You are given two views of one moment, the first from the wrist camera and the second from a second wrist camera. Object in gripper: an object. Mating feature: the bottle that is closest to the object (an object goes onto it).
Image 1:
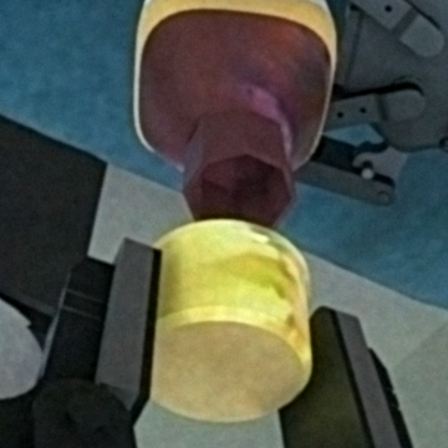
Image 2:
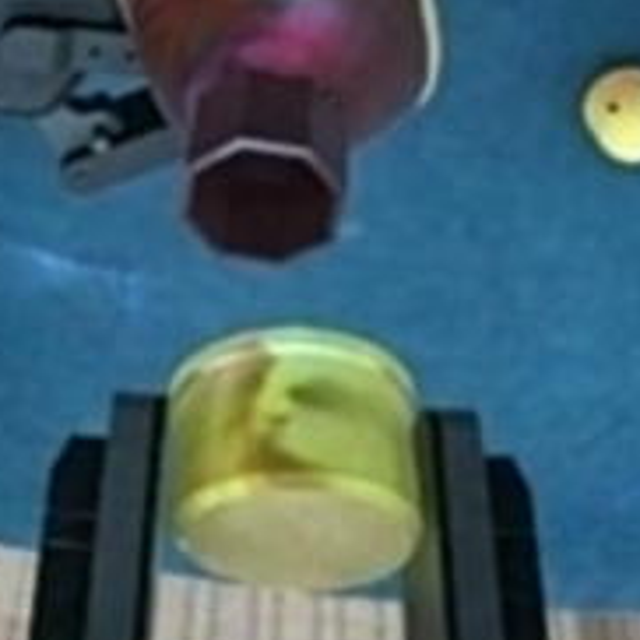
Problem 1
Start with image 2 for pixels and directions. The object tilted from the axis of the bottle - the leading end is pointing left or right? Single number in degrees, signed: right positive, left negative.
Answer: -2
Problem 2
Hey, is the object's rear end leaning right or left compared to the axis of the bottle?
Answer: right
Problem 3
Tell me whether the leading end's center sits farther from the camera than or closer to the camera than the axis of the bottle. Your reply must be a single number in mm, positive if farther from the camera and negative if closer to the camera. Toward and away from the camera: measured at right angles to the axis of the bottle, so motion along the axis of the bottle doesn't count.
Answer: 3
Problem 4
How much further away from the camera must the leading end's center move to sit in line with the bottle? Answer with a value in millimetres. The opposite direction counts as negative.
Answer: -3
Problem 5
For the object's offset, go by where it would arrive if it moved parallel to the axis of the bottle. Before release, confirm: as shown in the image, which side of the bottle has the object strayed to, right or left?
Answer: Right
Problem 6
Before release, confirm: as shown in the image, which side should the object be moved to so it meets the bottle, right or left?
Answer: Left
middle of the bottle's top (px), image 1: (240, 197)
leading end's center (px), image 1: (224, 285)
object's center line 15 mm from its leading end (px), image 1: (222, 343)
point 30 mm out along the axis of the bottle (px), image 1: (245, 286)
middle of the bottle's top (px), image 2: (261, 206)
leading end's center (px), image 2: (291, 398)
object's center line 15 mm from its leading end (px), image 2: (293, 493)
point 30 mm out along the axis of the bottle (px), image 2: (249, 353)
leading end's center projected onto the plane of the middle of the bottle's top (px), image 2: (298, 223)
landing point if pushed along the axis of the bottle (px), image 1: (221, 179)
